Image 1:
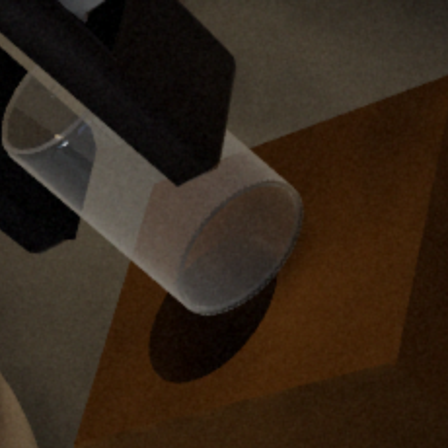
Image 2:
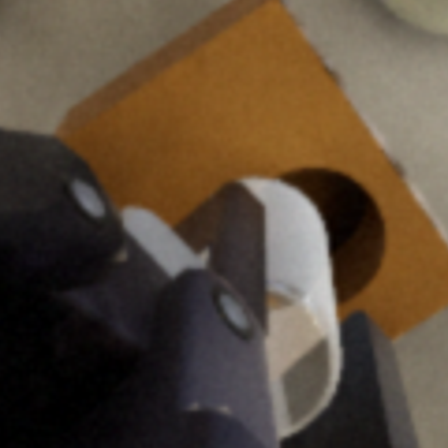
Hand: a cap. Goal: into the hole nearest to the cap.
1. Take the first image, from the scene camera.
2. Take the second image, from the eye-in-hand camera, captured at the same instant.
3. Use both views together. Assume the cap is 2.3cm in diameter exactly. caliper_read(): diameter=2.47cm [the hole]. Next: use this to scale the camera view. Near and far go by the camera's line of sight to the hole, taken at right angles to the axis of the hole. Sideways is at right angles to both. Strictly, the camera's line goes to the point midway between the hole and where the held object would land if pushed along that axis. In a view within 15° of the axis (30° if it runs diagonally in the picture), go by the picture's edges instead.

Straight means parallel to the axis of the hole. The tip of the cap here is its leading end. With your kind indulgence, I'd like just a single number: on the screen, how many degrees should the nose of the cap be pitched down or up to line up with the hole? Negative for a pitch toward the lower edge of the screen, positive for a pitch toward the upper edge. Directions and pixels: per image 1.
+2°
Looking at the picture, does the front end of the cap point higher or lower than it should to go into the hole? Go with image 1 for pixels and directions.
lower
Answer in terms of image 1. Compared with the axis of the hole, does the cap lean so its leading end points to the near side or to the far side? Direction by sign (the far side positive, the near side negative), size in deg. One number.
1
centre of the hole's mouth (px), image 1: (212, 308)
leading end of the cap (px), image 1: (239, 246)
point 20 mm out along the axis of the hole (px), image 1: (112, 232)
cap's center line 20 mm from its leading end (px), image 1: (145, 165)
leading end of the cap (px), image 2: (257, 245)
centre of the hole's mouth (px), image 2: (312, 239)
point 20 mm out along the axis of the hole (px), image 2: (324, 296)
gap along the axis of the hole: 2 mm
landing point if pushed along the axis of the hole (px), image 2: (257, 239)
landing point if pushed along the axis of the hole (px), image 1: (249, 255)
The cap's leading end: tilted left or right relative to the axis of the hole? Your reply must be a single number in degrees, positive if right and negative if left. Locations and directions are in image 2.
1
